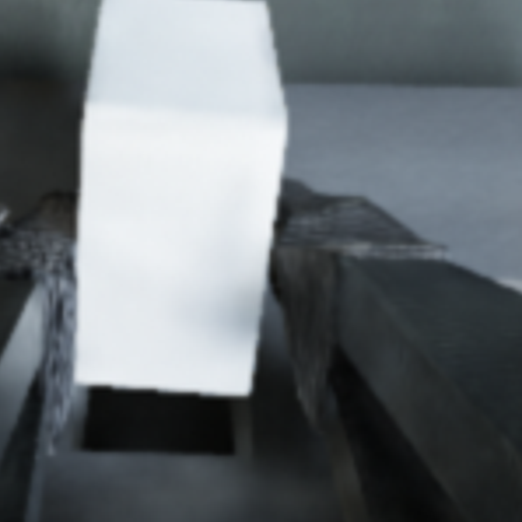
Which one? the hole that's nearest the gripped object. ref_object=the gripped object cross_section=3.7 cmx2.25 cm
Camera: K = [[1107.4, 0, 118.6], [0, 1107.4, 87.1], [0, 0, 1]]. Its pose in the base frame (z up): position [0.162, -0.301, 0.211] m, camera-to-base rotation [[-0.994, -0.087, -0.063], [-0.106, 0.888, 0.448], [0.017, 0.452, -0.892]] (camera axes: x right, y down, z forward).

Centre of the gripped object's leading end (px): [161, 303]
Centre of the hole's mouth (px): [161, 352]
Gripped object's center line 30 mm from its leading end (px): [179, 110]
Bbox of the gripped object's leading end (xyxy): [70, 223, 248, 403]
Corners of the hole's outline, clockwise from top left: [86, 269], [237, 273], [255, 456], [67, 450]
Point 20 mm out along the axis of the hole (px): [164, 234]
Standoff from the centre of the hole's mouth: 8.6 mm
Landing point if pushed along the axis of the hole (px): [160, 352]

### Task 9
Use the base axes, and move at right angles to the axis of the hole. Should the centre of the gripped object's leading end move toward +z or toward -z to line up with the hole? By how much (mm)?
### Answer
0.0 mm

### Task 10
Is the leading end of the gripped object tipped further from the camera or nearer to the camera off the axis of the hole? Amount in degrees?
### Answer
0°

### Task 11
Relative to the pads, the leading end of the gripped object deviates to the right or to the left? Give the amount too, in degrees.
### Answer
Left, 4°

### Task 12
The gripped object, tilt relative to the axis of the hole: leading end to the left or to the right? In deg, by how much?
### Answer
Left, 3°

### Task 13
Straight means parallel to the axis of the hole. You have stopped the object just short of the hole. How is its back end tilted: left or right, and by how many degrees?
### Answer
Right, 3°

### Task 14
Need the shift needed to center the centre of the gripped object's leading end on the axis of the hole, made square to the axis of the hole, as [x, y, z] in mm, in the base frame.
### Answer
[-0.1, 0.0, 0.0]

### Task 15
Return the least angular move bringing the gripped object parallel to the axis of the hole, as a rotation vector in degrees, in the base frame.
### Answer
[0, 0, 3]

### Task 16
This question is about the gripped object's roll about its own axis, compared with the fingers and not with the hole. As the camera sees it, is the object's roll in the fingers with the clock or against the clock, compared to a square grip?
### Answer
with the clock

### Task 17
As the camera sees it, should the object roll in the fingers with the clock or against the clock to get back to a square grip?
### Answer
against the clock

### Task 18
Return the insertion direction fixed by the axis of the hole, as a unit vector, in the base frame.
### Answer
[-0.10, 0.99, 0.00]
